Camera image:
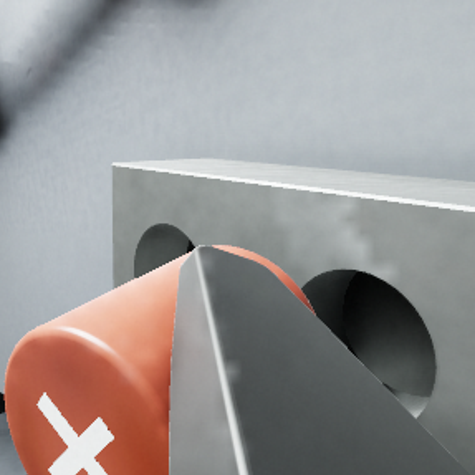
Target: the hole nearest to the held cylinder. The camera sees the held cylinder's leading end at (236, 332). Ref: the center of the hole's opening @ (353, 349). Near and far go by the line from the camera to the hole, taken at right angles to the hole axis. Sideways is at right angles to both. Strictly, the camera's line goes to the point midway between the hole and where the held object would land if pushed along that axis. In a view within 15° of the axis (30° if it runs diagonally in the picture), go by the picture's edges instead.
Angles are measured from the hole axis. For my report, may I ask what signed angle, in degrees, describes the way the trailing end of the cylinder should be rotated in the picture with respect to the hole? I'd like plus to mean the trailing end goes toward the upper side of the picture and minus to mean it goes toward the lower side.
+12°

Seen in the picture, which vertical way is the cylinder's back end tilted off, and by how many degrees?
Down, 12°

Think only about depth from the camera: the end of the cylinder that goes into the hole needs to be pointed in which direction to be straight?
Toward the camera

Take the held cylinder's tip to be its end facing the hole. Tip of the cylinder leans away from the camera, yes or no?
Yes

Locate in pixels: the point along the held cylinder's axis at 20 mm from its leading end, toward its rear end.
(153, 393)

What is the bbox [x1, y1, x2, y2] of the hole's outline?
[287, 269, 436, 430]

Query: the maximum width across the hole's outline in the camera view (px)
174

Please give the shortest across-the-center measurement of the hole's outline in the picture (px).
134

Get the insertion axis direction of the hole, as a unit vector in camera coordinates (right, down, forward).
[0.78, -0.12, 0.62]

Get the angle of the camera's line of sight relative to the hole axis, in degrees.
37

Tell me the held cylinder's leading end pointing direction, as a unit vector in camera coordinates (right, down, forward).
[0.61, -0.24, 0.76]

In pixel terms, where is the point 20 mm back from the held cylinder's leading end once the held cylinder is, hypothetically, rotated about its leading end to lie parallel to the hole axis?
(128, 369)

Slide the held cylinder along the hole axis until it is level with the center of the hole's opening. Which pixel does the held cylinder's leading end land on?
(337, 298)

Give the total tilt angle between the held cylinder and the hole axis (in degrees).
14
